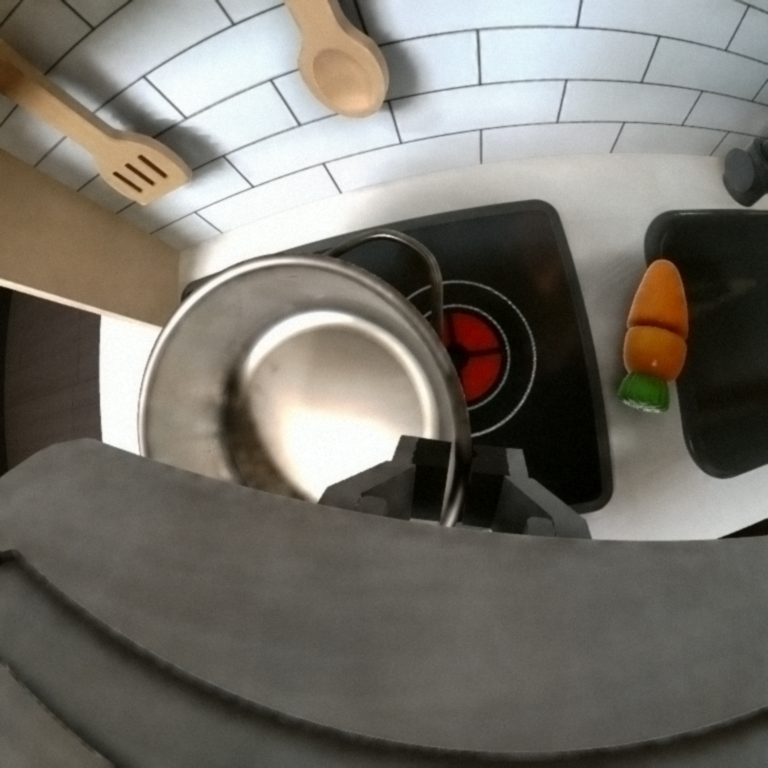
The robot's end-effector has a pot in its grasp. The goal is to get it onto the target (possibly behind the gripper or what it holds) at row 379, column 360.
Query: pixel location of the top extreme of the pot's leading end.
[338, 315]
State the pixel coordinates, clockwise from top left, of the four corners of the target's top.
[185, 292], [546, 207], [603, 498], [204, 530]
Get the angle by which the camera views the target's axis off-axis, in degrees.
17°
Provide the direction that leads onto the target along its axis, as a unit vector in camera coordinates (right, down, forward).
[0.22, 0.09, 0.97]
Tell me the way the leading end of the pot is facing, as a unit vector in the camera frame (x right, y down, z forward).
[0.19, -0.01, 0.98]
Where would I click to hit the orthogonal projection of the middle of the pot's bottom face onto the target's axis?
[324, 367]
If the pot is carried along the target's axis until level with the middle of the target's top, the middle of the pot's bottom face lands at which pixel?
[361, 425]
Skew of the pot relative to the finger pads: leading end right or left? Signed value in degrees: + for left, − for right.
0
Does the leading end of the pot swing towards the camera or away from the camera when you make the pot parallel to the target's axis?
towards
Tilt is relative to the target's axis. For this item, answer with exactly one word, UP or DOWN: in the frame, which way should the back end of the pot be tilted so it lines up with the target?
UP
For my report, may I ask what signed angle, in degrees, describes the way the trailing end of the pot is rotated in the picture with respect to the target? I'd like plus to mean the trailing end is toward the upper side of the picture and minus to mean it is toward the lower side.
-5°
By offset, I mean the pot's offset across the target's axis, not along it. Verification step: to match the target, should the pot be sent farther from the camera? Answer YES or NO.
YES
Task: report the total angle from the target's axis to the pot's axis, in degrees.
5°
